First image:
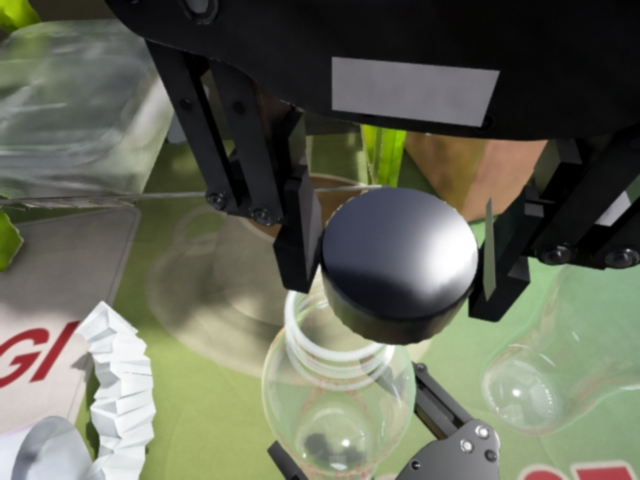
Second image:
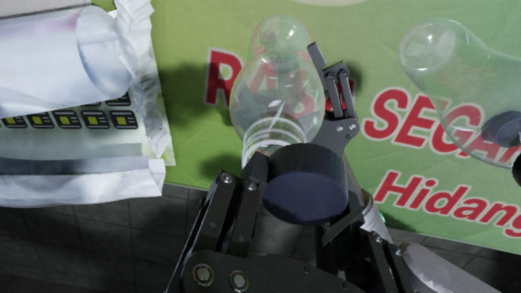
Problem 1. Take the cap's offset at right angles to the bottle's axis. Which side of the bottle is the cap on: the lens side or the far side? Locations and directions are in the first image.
the far side

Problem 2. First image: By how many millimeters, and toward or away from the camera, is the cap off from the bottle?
8 mm away from the camera.

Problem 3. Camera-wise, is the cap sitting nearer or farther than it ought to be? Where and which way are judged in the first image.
farther

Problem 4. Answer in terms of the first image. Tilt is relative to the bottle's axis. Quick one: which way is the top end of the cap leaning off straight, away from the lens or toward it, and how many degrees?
Toward the lens, 7°

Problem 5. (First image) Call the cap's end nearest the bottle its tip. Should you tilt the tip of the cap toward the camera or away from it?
toward

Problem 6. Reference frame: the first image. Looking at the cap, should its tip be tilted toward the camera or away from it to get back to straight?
toward

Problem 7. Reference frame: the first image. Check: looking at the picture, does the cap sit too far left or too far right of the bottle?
Too far right

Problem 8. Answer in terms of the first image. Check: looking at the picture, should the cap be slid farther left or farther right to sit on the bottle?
Farther left
